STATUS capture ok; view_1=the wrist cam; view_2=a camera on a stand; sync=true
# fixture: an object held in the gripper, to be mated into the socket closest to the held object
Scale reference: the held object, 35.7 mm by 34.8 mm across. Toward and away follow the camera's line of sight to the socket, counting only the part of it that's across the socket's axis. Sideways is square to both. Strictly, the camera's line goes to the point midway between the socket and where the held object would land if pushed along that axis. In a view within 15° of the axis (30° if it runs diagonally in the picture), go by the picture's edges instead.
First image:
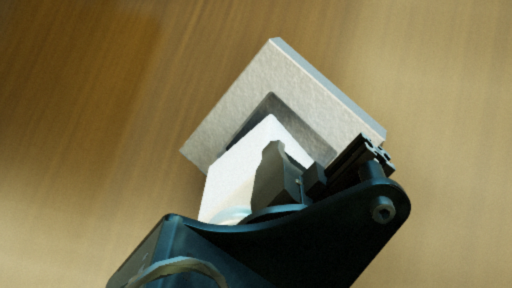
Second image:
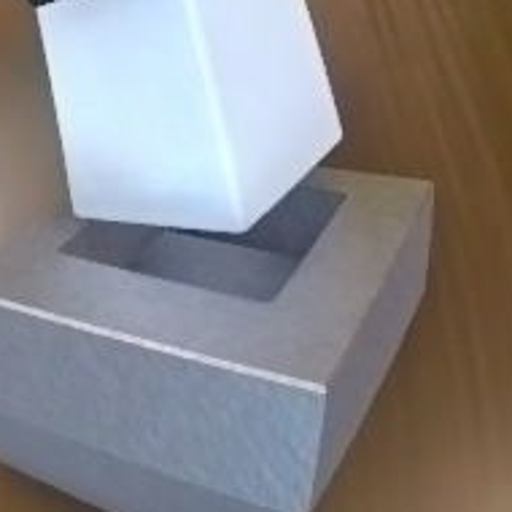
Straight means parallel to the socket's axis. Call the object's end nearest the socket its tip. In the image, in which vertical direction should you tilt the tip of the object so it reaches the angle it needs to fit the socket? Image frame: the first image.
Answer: Down
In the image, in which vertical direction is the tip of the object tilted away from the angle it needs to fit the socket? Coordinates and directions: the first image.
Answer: Up
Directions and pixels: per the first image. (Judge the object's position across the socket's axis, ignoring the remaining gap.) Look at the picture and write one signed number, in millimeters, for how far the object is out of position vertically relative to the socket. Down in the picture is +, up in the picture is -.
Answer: +6.2 mm
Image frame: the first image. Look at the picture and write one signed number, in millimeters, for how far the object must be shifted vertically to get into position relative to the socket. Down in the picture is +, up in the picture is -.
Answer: -6.2 mm
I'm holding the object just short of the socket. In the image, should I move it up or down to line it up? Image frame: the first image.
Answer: up
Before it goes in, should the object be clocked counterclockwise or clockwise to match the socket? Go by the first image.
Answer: counterclockwise
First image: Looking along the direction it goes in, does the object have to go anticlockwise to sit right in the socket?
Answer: Yes
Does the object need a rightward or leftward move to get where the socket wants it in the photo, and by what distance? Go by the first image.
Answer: Rightward, 2.2 mm
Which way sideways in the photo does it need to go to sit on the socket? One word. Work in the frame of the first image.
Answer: right
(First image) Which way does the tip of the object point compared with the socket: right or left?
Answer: Left
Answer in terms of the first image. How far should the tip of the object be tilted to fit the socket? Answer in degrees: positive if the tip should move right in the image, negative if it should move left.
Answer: +9.1°
